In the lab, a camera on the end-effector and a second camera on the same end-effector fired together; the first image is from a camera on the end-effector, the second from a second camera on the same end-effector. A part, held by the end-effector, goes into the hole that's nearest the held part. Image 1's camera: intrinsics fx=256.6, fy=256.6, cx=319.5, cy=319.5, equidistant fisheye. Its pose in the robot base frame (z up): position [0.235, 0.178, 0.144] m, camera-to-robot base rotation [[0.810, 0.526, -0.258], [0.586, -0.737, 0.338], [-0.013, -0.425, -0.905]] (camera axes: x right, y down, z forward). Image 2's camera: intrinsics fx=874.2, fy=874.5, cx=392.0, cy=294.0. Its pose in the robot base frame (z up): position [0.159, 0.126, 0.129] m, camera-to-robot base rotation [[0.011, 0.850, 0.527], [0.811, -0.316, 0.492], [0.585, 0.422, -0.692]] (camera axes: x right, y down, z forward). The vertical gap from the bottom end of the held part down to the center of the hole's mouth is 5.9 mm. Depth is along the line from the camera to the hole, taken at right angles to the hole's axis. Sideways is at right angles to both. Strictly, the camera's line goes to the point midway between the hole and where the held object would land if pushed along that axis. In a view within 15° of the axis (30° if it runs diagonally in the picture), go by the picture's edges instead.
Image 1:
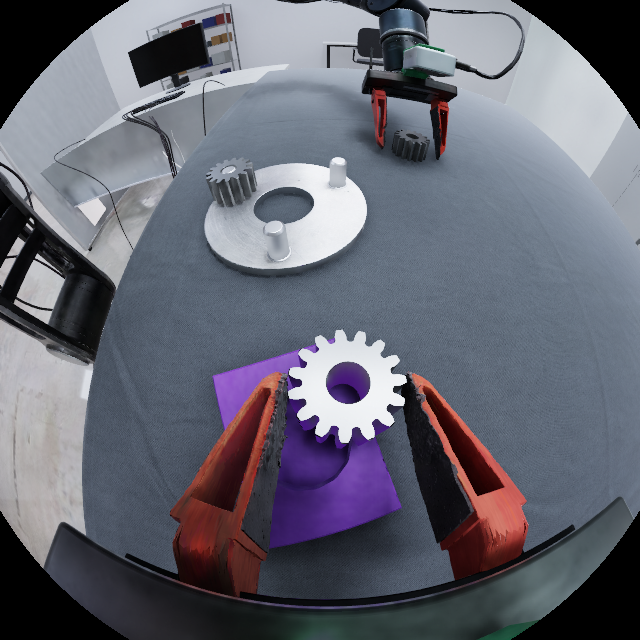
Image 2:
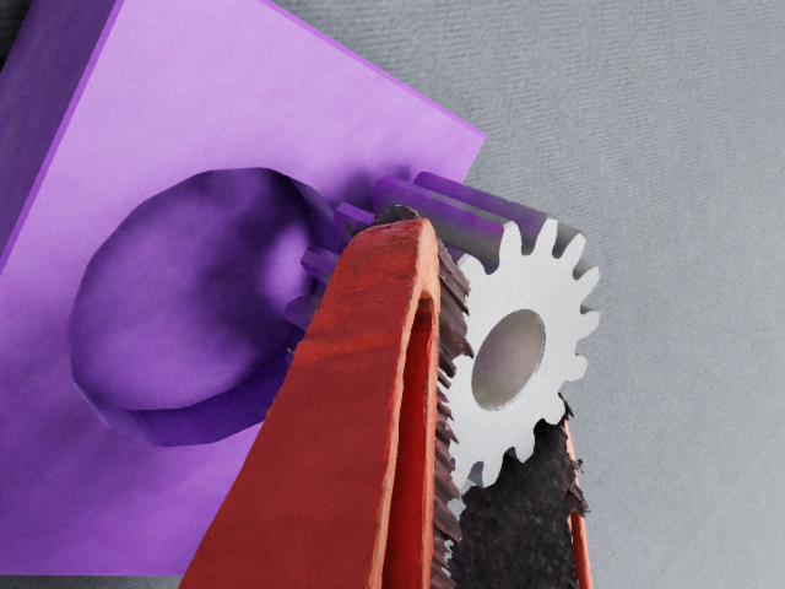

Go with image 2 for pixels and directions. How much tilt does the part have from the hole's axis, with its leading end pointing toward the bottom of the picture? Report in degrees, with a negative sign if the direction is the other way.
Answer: 7
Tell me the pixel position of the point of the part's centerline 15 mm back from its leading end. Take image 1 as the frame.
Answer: [345, 390]
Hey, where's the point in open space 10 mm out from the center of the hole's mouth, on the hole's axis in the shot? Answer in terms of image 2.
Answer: [256, 345]
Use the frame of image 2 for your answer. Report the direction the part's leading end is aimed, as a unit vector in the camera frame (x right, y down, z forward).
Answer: [-0.66, -0.33, 0.67]
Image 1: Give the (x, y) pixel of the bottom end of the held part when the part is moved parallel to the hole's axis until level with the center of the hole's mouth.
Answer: [341, 401]
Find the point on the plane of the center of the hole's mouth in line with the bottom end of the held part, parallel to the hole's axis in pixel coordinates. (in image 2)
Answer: [369, 284]
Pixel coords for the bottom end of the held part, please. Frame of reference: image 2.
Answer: [390, 299]
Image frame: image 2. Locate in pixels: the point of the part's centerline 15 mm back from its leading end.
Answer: [456, 333]
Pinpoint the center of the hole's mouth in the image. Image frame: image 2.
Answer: [223, 314]
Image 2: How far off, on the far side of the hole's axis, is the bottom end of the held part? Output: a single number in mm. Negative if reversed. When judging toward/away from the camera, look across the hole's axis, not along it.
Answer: 19.2
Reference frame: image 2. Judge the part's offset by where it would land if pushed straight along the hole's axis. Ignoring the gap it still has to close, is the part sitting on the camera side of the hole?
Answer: No
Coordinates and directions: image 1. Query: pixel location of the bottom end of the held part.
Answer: [342, 400]
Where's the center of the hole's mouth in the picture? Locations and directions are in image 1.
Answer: [300, 442]
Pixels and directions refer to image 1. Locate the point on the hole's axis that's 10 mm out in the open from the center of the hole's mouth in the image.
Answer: [298, 443]
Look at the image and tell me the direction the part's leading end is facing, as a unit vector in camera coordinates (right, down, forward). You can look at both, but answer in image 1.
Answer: [0.01, 0.53, 0.85]
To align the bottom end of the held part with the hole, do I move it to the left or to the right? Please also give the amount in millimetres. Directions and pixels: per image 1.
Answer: 18.7 mm left
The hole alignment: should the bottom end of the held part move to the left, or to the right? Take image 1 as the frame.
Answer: Left
